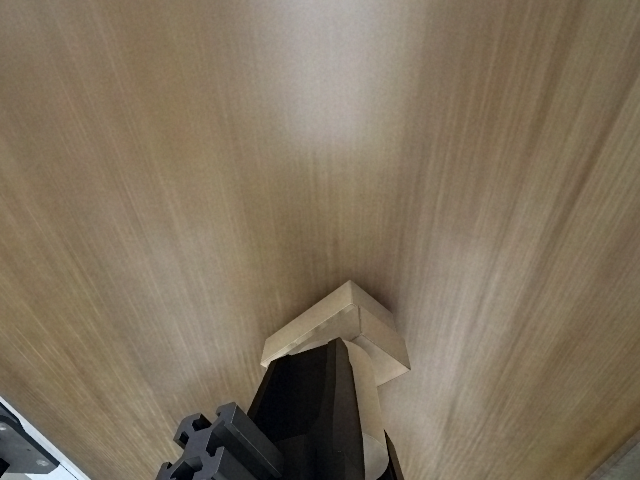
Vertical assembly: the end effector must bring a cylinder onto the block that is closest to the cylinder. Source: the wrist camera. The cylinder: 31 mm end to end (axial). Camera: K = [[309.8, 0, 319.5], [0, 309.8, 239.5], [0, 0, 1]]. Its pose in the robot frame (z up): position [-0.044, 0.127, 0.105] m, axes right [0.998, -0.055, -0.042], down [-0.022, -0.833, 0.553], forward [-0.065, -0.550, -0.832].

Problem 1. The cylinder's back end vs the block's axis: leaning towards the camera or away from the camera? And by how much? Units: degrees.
towards, 7°
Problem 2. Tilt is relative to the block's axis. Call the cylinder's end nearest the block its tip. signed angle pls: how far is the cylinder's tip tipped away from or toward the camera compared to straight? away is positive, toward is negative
+7°
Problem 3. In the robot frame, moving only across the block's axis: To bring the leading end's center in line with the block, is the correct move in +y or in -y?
-y
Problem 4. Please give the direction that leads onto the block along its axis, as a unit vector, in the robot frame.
[0.00, 0.00, -1.00]
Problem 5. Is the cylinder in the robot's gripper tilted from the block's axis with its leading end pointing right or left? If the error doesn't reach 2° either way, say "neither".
neither
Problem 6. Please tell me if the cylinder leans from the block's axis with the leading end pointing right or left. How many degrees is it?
left, 1°
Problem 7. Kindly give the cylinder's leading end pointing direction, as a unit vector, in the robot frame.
[-0.03, -0.12, -0.99]
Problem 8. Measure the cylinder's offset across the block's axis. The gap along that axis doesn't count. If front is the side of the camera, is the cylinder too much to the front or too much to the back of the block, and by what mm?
Too much to the front, 21.9 mm.
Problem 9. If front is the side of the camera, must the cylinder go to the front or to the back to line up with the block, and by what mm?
To the back, 21.9 mm.
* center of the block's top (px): (331, 383)
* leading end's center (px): (333, 367)
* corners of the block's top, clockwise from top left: (259, 395), (361, 333), (412, 370), (309, 421)
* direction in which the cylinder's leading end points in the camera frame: [0.02, -0.45, 0.89]
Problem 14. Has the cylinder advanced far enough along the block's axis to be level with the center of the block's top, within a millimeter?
no
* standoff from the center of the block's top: 7.4 mm
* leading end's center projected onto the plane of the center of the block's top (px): (333, 350)
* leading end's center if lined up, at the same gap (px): (331, 401)
